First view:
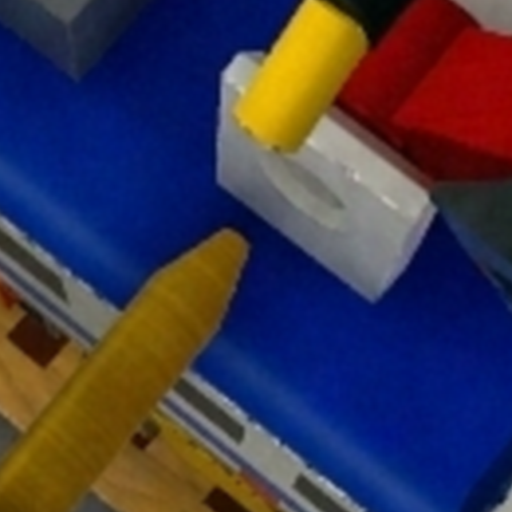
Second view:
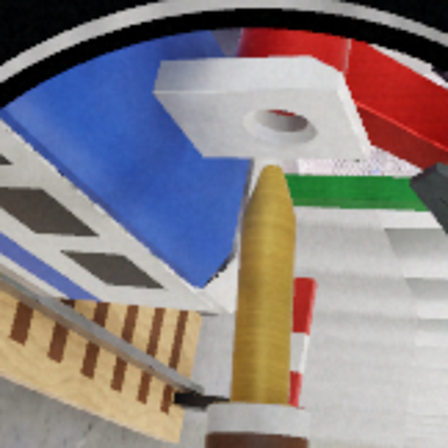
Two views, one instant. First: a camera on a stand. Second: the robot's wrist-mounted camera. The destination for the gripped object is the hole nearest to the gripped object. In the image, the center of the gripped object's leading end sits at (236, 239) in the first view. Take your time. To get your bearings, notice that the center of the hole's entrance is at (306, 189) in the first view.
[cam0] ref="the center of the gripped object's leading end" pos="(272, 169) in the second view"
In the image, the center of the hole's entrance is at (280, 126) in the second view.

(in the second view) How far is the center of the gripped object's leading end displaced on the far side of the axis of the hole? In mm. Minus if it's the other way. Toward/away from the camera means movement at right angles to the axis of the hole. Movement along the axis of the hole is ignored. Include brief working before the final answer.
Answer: The second view: leading end at (272, 169), hole at (280, 126)
The first view: leading end at (236, 239), hole at (306, 189)
Let g be the gap along the axis, d the offset away from the second view's camera, and s the offset to the right in the second view
s ≈ 0.1 mm
In the second view it looks 6.5 mm out along the axis: 0.89 g + 0.45 d = 6.5
In the first view it looks -2.0 mm across the axis (right is positive): 0.97 d + 0.23 s = -2.0
Solving: g = 8.4 mm, d = -2.1 mm
Answer: -2.1
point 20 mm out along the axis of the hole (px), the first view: (173, 346)
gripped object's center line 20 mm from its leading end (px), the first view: (107, 398)
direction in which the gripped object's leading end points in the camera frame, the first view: [0.62, -0.75, 0.23]
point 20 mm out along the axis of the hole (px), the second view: (255, 246)
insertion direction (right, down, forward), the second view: [0.17, -0.91, 0.37]
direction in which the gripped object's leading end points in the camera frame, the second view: [0.04, -0.93, 0.37]
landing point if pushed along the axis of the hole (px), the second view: (282, 120)
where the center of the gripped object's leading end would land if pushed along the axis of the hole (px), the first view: (291, 175)
